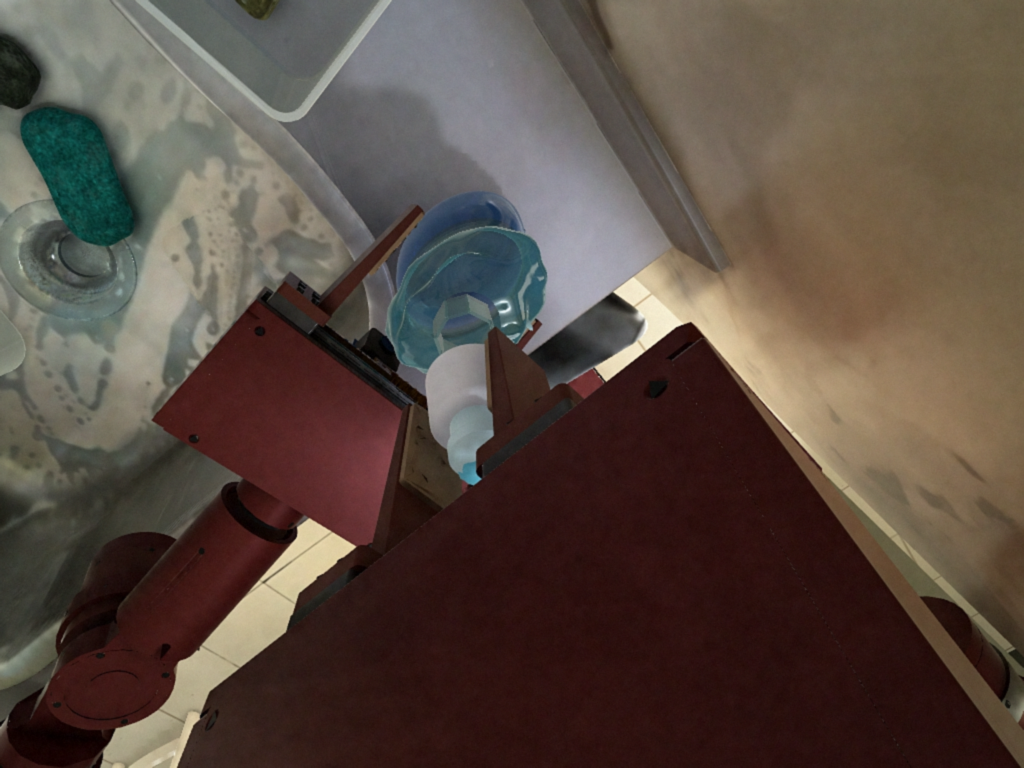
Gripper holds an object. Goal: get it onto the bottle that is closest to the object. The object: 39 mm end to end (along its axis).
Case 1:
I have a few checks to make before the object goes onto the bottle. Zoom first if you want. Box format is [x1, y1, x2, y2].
[320, 250, 570, 500]
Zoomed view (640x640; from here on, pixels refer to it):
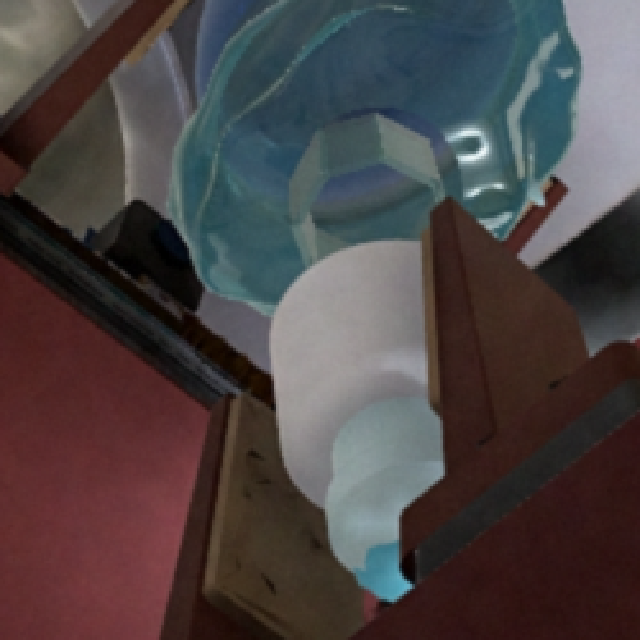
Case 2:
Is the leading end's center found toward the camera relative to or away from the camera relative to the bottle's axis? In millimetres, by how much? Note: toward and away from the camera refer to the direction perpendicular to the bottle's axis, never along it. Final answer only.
0 mm
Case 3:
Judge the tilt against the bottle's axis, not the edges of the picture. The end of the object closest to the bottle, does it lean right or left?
It leans left.
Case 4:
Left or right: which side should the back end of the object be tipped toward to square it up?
Left
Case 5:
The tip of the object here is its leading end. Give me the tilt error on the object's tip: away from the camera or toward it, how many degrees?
Toward the camera, 12°
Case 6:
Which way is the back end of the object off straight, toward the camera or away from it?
Away from the camera, by 12°.
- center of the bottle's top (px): (374,232)
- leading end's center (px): (387,336)
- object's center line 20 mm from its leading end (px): (406,436)
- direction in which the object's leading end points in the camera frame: [-0.17, -0.62, 0.77]
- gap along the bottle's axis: 37 mm
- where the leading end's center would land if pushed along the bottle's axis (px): (371,230)
